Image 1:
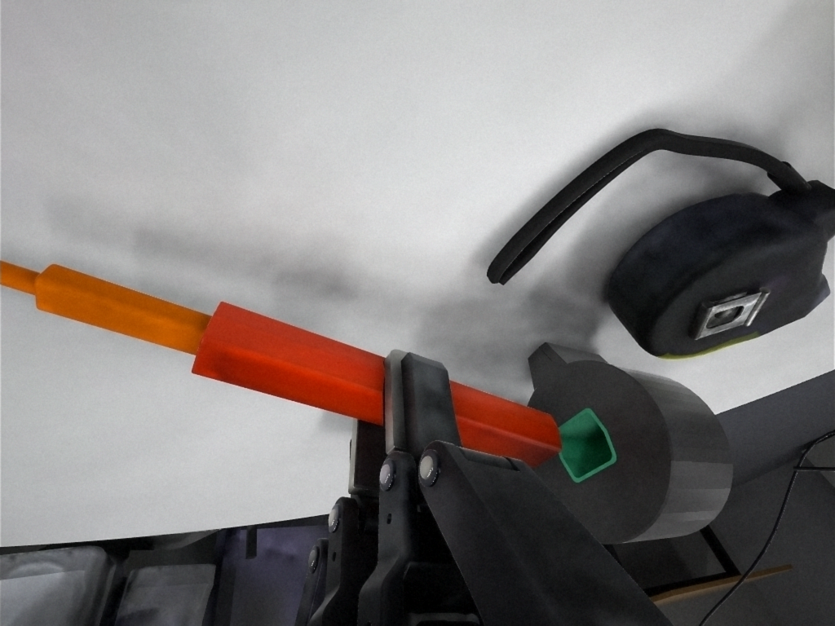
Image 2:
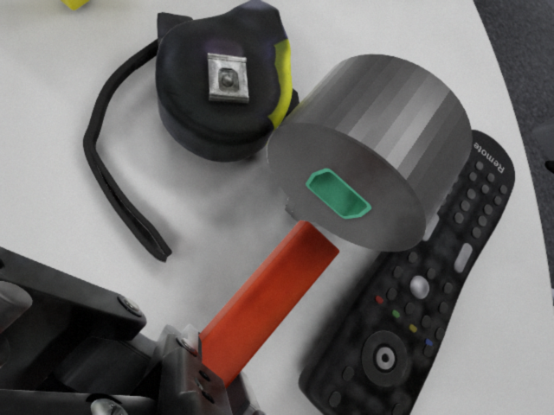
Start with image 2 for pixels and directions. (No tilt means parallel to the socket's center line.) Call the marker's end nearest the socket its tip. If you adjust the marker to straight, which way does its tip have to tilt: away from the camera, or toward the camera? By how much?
Away from the camera, 9.0 degrees
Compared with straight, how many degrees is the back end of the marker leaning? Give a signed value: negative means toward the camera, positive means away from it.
+9.0°
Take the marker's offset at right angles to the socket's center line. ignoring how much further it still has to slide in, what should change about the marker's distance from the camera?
make it closer
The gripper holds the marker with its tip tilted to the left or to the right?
The tip is tilted to the right.
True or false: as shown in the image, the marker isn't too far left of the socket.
True
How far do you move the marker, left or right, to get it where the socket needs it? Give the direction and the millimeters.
3.8 mm left
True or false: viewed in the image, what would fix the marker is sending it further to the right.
False
